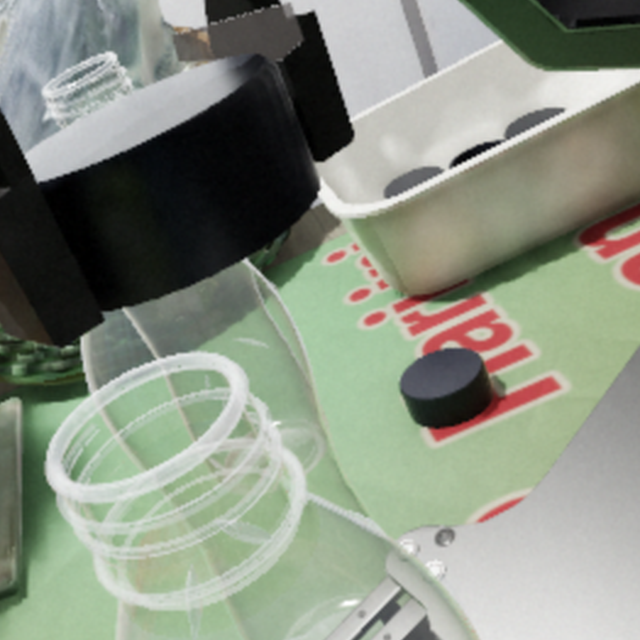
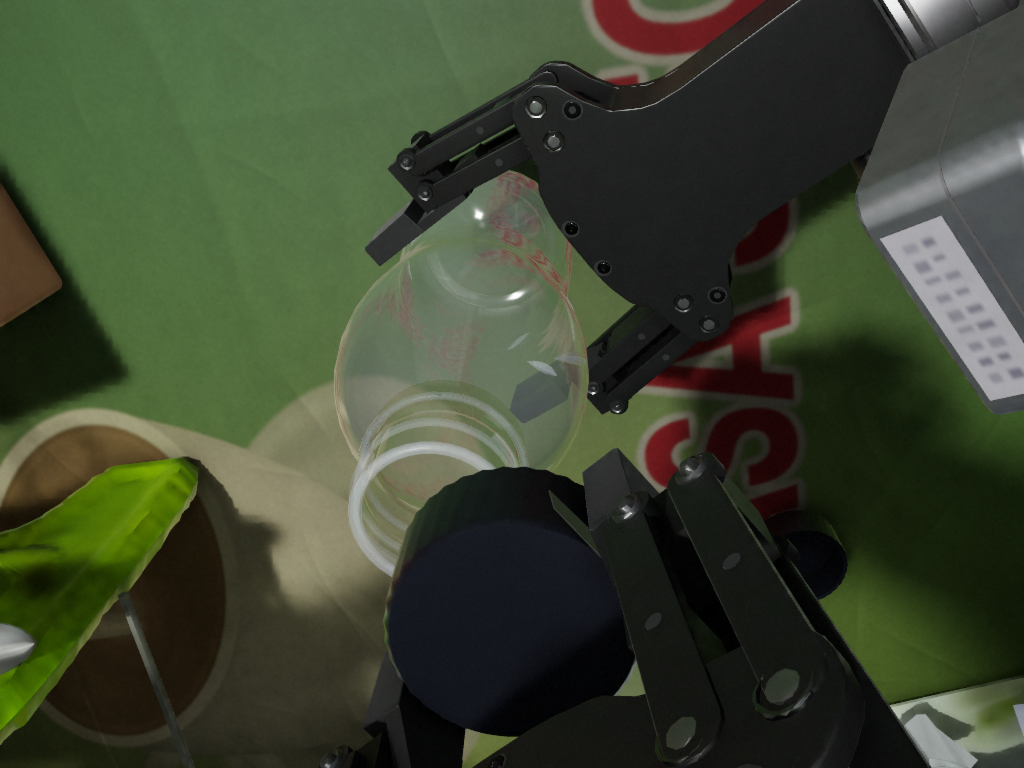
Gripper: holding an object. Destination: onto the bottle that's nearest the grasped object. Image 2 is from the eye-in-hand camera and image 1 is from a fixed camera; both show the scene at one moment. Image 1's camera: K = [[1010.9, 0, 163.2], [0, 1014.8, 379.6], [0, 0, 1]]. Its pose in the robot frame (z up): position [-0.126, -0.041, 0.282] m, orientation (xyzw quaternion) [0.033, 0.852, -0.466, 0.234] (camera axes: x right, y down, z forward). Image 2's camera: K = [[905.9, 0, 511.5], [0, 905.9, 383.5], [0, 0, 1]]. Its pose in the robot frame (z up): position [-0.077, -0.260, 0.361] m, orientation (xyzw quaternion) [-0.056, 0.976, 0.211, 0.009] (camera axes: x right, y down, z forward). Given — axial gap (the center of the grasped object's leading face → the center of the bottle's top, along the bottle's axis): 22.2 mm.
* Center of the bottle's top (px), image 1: [140, 417]
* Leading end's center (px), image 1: [183, 237]
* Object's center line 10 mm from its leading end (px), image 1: [154, 171]
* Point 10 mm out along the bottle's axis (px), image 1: [110, 364]
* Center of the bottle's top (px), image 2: [432, 521]
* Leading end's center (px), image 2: [515, 573]
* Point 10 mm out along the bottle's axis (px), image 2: [425, 550]
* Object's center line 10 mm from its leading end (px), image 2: [514, 606]
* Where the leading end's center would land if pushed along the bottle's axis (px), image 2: [519, 504]
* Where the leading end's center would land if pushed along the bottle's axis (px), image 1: [246, 363]
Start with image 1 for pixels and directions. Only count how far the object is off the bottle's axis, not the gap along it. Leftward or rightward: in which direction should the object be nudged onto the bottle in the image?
Leftward
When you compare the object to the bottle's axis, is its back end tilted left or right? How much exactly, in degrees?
2 degrees right
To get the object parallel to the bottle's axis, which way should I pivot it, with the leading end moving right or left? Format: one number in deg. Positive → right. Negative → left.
2
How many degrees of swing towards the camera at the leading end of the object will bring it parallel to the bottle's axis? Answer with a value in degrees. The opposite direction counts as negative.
-4
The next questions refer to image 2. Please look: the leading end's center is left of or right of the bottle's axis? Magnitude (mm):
16.4 mm right
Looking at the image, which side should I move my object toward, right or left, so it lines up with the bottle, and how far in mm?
Left, 16.4 mm
